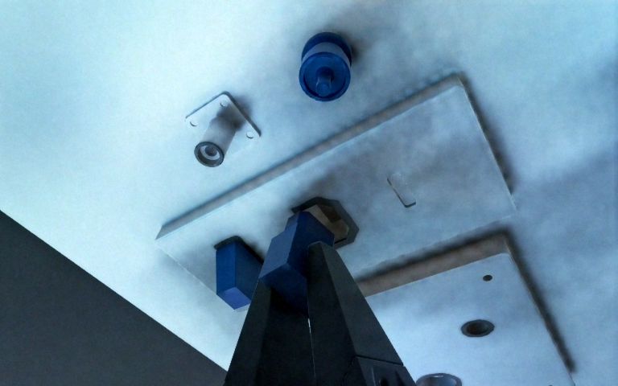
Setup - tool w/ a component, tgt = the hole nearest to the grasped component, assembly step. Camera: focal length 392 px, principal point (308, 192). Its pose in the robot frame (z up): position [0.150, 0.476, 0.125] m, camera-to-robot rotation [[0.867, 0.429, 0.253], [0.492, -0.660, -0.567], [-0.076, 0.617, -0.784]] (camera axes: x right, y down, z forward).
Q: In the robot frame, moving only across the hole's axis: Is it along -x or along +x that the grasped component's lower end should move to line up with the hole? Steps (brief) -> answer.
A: Move right ≈ 5.0 mm, along [0.89, 0.46, 0.00]
Move farther from the camera ≈ 0.4 mm, along [0.46, -0.89, 0.00]
x: 5.0 × 0.89 + 0.4 × 0.46 = 4.6 mm
Answer: +x
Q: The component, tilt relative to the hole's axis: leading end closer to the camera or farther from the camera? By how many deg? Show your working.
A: If it were straight, the component would be seen about 44° from end-on
It's seen about 43° from end-on
Its back end leans 44 - 43 = 1° closer to the camera, so its leading end points farther from the camera
Answer: Farther, 1°
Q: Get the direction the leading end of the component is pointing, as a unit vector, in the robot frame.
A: [0.08, 0.03, -1.00]
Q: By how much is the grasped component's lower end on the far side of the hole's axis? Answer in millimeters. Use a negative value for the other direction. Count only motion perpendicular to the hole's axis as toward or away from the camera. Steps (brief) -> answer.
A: Leading end at (313, 228), hole at (329, 223)
Gap along the axis ≈ 3.5 mm
Pushed straight in, it lands at (314, 221)
Its miss has a component of 1.0 px closer to the camera
Scale that way ≈ 2.18 px/mm
Offset = 1.0 / 2.18 = 0.5 mm
Answer: -0.5
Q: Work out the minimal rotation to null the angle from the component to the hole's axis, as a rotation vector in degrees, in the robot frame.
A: [-2, 5, 0]
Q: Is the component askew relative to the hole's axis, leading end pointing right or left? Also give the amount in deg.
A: Right, 5°
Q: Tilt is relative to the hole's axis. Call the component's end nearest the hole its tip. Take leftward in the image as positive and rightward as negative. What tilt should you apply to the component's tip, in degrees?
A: 5°
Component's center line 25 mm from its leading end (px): (299, 288)
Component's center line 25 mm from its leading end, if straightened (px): (307, 289)
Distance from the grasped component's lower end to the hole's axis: 5.1 mm
